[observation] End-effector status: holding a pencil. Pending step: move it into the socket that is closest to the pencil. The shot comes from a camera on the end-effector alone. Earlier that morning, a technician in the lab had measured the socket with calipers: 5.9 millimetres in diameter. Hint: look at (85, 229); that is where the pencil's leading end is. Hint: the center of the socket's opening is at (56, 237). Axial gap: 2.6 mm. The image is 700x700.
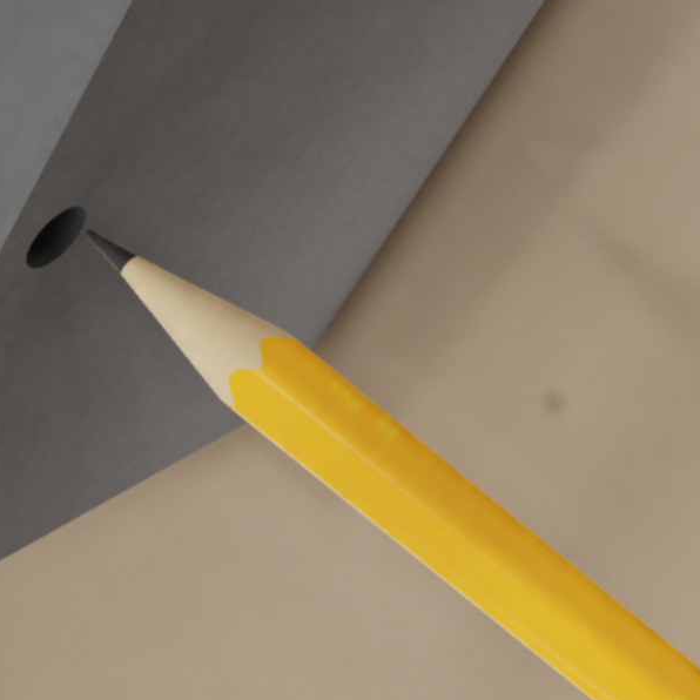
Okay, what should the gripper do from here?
Move the pencil 1.8 mm toward the bottom of the picture and 3.9 mm away from the viewer. Then push it straight in.
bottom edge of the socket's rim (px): (29, 267)
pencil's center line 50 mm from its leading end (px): (620, 663)
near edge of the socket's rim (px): (43, 227)
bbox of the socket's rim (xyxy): [26, 206, 86, 268]
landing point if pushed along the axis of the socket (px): (56, 206)
